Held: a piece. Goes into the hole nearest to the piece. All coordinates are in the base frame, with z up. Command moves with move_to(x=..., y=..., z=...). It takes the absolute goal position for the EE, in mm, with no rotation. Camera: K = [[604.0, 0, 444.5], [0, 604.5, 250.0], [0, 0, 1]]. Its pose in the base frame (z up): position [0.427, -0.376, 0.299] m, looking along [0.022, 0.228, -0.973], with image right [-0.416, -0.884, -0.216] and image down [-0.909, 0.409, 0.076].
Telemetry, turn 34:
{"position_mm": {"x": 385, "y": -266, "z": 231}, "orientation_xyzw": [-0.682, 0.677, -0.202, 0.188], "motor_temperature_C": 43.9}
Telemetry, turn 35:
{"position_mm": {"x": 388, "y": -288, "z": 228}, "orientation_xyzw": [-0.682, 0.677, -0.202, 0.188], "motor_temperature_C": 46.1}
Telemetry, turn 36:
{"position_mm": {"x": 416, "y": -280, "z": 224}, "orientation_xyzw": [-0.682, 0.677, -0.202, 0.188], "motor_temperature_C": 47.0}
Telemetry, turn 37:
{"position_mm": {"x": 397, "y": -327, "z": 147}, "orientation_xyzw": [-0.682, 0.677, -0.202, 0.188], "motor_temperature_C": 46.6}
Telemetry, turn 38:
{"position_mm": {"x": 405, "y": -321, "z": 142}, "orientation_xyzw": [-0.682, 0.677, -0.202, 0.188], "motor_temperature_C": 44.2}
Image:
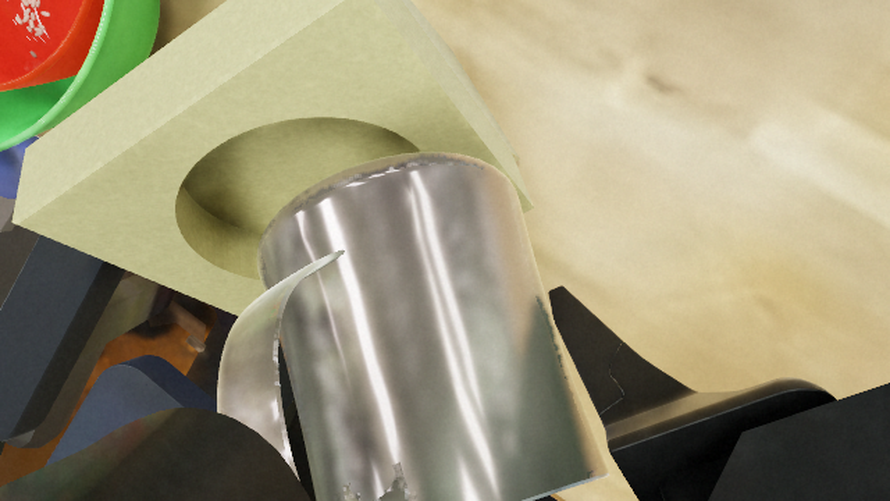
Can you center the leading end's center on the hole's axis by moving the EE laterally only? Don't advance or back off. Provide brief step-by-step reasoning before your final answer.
Now at {"x": 405, "y": -321, "z": 142}
Move by {"x": 1, "y": 23, "z": 1}
x: 405 + 1 = 406
y: -321 + 23 = -298
z: 142 + 1 = 143
So: move_to(x=406, y=-298, z=143)
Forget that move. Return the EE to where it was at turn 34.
move_to(x=385, y=-266, z=231)
